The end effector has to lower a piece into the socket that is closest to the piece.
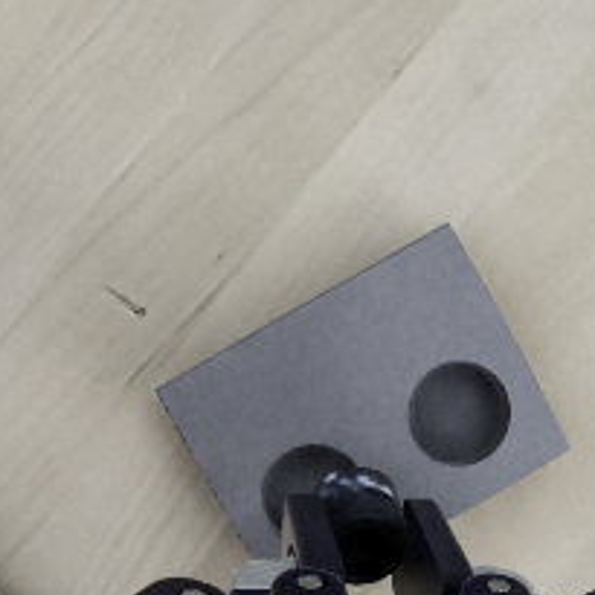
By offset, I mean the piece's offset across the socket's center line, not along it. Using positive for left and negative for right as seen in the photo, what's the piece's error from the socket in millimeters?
-9 mm

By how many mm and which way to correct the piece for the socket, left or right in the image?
9 mm left

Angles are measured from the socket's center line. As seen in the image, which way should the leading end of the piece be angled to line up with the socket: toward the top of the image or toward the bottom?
bottom

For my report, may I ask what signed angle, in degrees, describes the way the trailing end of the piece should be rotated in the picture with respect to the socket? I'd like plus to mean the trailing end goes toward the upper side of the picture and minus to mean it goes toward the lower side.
+27°
